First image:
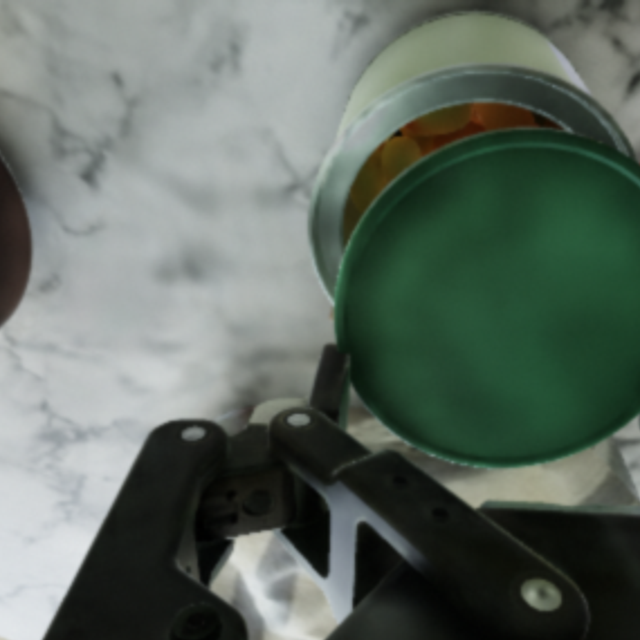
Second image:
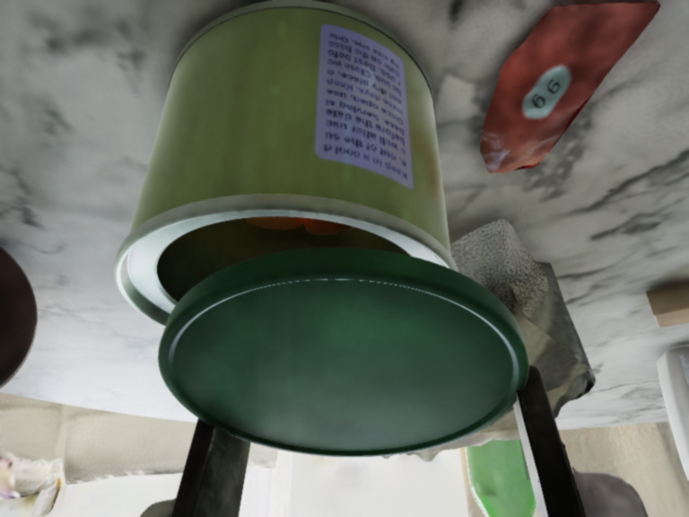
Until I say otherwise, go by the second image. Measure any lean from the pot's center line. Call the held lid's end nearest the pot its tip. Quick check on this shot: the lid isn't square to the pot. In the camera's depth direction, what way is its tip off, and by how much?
Away from the camera, 14.0°
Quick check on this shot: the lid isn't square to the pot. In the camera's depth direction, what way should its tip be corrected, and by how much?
Toward the camera, 14.0°
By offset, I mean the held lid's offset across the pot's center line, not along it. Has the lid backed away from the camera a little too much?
Yes
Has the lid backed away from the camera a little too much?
Yes
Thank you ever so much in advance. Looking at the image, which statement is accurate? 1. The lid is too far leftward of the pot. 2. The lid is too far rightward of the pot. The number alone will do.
2
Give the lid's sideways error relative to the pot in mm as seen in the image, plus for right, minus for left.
+14.0 mm
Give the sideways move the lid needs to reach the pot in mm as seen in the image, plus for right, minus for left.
-14.0 mm
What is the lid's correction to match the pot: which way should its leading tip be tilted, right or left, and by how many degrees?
Left, 2.1 degrees
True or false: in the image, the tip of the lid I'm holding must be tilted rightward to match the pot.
False
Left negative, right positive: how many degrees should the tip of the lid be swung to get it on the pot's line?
-2.1°
